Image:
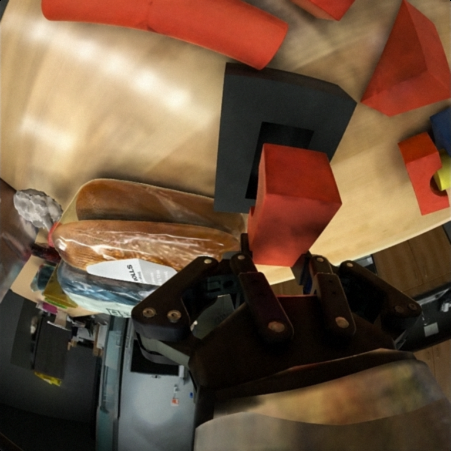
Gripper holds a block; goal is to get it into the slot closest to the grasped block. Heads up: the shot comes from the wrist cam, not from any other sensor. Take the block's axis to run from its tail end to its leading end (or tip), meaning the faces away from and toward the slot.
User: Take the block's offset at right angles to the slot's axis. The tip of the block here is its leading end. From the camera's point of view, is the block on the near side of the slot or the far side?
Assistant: The near side.
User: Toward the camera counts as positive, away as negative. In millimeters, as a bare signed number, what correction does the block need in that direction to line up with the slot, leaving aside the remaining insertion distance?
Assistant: -3.2
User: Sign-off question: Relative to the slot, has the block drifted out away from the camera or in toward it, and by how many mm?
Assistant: In toward the camera, 3.2 mm
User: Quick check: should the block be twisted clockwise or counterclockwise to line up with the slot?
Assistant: clockwise
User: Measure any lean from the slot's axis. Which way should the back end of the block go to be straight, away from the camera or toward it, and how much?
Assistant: Toward the camera, 2 degrees.
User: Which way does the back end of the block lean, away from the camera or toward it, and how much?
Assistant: Away from the camera, 2 degrees.
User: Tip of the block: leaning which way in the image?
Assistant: Right
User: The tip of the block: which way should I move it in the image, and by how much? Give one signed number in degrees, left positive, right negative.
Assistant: 4°
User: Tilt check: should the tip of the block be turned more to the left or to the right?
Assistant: left
